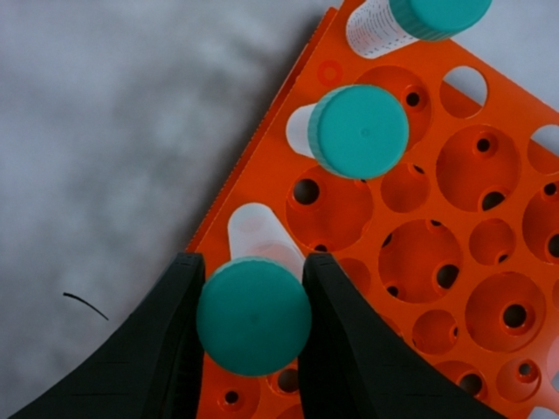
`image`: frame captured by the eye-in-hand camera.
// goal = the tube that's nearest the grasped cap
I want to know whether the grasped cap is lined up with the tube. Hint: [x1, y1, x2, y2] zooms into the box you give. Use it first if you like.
[90, 160, 330, 400]
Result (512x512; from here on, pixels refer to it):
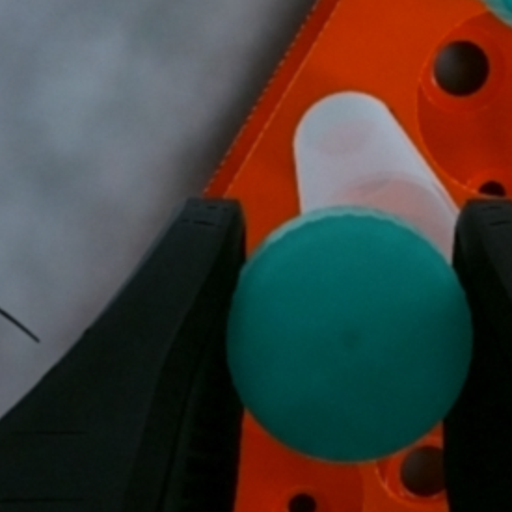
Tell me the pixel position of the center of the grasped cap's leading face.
(346, 324)
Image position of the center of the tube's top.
(388, 251)
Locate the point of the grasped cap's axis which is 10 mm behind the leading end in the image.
(350, 338)
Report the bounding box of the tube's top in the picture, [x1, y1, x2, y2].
[307, 172, 468, 329]
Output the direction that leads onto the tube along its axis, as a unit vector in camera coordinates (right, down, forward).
[-0.11, -0.14, 0.98]
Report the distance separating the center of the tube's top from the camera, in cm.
12.8 cm
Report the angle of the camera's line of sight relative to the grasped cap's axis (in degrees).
7
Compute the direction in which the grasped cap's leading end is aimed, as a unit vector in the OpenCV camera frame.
[-0.08, 0.05, 1.00]
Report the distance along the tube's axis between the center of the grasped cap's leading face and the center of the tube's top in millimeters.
16.3 mm
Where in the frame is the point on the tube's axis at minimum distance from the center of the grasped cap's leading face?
(406, 297)
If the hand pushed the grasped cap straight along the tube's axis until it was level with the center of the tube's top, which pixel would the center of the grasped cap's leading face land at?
(336, 274)
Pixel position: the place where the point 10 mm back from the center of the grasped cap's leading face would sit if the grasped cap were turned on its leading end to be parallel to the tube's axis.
(354, 362)
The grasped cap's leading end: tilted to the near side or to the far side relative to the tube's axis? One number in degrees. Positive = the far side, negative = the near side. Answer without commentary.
11
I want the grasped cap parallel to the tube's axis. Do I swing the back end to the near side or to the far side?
far side
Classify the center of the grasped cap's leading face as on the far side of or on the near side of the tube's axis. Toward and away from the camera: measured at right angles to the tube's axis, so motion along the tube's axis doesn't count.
far side
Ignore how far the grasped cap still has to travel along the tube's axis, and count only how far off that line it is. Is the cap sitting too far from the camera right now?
Yes
